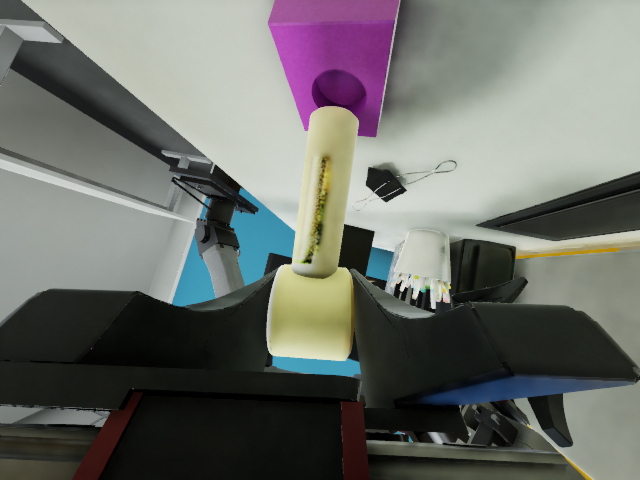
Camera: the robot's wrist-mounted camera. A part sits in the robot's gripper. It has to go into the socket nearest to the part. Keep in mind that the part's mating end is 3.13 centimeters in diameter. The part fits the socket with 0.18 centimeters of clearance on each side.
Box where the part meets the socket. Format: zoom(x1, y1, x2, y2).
zoom(180, 50, 460, 330)
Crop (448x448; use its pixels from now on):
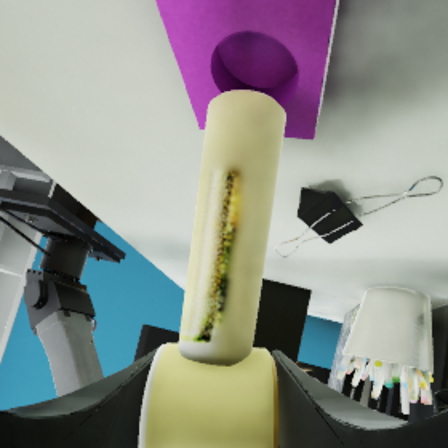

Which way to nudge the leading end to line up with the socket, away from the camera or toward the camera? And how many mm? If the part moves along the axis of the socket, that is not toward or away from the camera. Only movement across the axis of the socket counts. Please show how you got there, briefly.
Leading end at [245, 108], socket at [253, 76]
Gap along the axis ≈ 11.9 mm
Pushed straight in, it lands at [252, 82]
Its miss has a component of 5.8 px away from the camera
Scale that way ≈ 2.13 px/mm
Offset = 5.8 / 2.13 = 2.7 mm
Answer: 2.7 mm toward

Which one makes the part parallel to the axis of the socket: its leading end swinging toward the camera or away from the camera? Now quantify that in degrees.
12° away
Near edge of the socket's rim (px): [264, 33]
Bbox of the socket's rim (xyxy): [210, 31, 298, 110]
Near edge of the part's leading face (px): [252, 87]
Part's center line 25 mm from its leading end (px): [239, 173]
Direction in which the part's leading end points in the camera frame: [0.09, -0.99, -0.10]
